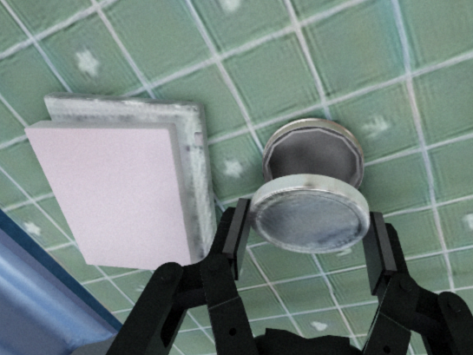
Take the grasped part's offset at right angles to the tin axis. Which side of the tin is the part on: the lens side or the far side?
the far side
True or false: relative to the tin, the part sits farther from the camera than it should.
True
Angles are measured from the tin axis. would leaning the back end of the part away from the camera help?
no
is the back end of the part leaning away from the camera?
yes
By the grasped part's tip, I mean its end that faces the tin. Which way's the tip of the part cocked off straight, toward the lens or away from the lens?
Toward
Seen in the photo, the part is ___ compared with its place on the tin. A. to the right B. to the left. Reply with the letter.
B
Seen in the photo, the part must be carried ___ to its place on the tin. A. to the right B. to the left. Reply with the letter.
A
